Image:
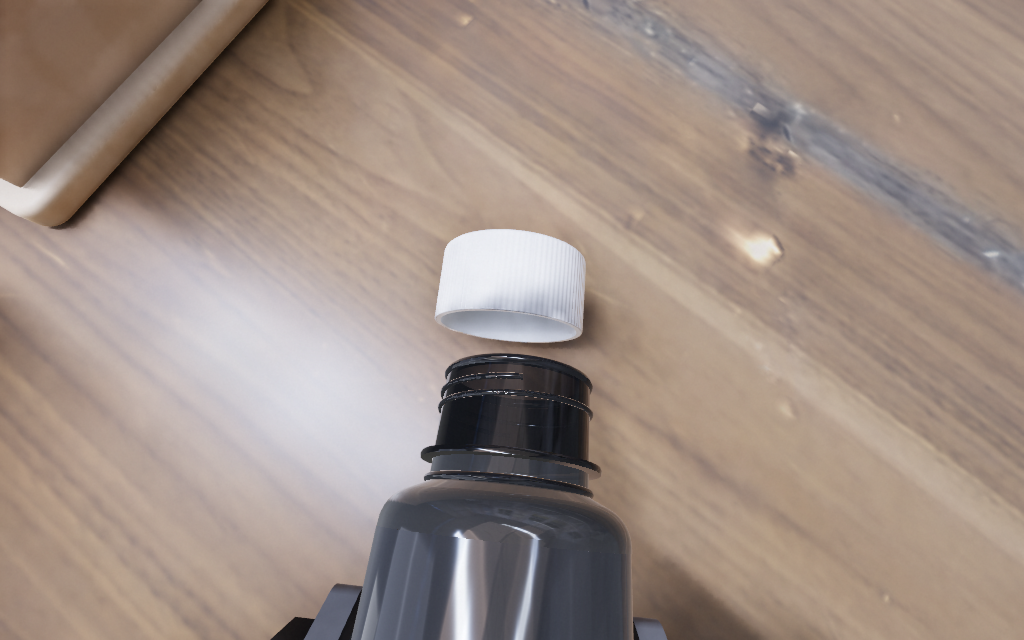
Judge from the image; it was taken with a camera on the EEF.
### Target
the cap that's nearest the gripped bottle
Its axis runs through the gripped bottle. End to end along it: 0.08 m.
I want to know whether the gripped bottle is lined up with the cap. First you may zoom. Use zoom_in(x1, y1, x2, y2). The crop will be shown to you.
zoom_in(160, 70, 730, 640)
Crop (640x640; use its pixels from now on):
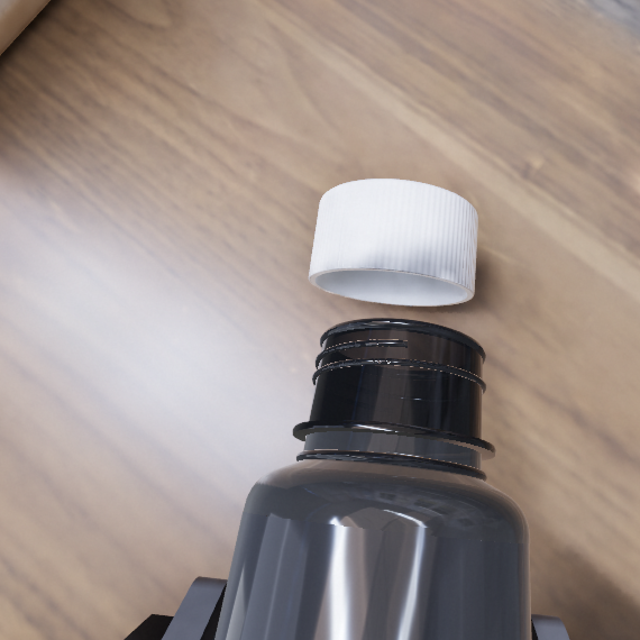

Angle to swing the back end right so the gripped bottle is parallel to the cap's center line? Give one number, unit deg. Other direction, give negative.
0

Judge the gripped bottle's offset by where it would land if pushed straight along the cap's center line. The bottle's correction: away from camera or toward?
Away from the camera.

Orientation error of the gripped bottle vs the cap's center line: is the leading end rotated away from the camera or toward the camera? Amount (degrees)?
away, 14°

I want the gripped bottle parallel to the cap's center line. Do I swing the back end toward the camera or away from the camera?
away

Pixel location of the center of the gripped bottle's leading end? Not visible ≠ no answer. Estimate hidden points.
(402, 347)

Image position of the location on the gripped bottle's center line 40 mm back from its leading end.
(379, 587)

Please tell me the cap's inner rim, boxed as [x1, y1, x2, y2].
[316, 269, 468, 305]

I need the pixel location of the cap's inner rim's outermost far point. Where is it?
(390, 303)

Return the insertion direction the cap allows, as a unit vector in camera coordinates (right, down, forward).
[0.10, -0.97, 0.23]

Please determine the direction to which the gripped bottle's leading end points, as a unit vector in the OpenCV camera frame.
[0.10, -0.88, 0.46]

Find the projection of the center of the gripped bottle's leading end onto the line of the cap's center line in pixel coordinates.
(385, 349)

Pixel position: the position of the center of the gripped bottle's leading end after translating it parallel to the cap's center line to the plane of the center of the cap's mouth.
(408, 283)

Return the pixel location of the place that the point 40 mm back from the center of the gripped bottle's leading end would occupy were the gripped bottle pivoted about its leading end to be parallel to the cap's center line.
(381, 572)
